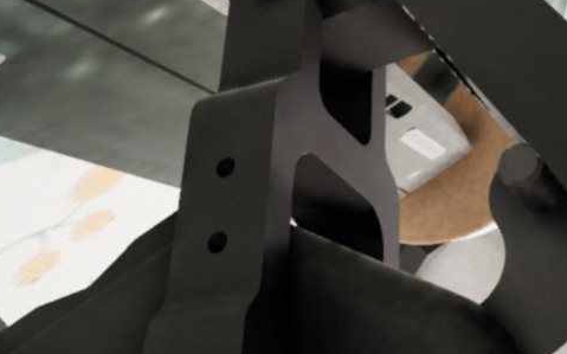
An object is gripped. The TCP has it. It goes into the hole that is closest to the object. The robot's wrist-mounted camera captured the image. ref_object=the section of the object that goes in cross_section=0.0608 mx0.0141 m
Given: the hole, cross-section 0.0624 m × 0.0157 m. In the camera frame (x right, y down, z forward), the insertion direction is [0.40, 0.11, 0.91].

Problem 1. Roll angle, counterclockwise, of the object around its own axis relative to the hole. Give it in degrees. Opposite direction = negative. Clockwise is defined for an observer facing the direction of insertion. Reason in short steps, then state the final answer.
Across its leading end, its midline runs from (341, 217) to (460, 138)
Matched to the hole, that would run from (350, 230) to (449, 125)
So it's rolled about 13° clockwise
Answer: -13
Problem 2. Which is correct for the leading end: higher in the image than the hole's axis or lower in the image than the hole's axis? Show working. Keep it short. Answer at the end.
Leading end at (400, 178), hole at (415, 103)
Gap along the axis ≈ 5.7 mm
Pushed straight in, it lands at (405, 178)
Its miss has a component of 75.3 px toward the bottom of the picture
Scale that way ≈ 2.59 px/mm
Offset = 75.3 / 2.59 = 29.1 mm
Answer: Lower
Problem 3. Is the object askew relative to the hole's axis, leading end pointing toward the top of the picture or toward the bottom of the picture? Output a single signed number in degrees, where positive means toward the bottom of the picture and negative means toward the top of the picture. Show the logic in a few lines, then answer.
Leading end at (400, 178)
50 mm back along its center line: (359, 156)
If it were straight, that would be at (346, 177)
The difference has a component of 22.9 px toward the top of the picture
At about 3.0 px/mm, that's 22.9 / 3.0 = 7.6 mm
Its rear end leans asin(7.6 / 50) = 9° that way, so its leading end points toward the bottom of the picture
Answer: 9
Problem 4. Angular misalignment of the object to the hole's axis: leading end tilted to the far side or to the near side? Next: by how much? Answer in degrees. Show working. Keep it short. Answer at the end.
If it were straight, the object would be seen about 21° from end-on
It's seen about 18° from end-on
Its rear end leans 21 - 18 = 3° to the near side, so its leading end points to the far side
Answer: Far side, 3°
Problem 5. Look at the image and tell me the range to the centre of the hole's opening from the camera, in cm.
38.5 cm
